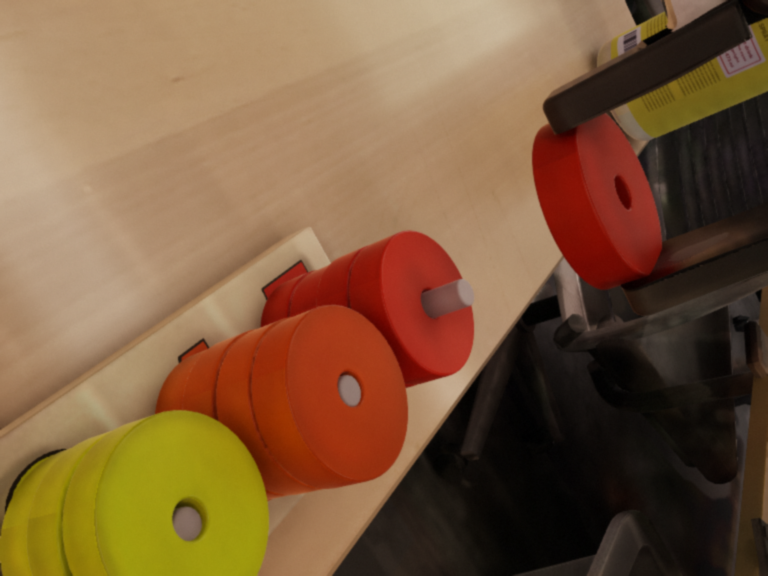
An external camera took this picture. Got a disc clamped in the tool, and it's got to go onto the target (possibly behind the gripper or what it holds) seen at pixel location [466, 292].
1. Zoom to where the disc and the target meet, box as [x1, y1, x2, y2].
[390, 100, 660, 370]
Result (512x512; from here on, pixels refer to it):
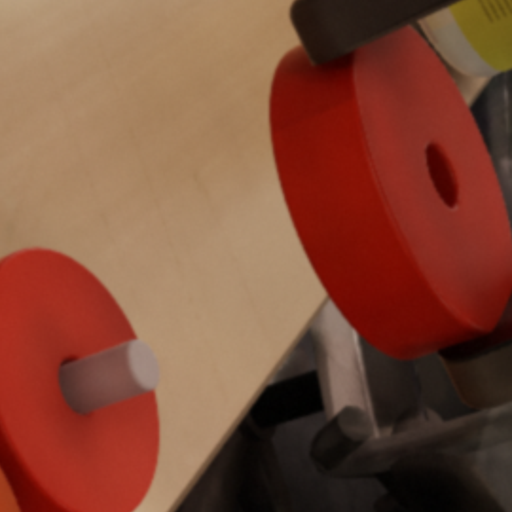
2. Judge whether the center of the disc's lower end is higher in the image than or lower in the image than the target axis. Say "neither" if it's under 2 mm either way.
Higher
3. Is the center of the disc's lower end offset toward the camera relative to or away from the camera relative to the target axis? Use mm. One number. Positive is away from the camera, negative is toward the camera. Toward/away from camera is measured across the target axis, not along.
-1.8
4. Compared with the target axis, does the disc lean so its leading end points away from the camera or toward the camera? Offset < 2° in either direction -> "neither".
neither
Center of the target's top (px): [145, 364]
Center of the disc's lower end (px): [355, 202]
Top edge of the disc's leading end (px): [297, 47]
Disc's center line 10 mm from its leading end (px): [438, 170]
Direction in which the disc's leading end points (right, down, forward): [-0.76, 0.29, 0.58]
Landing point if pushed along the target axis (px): [112, 297]
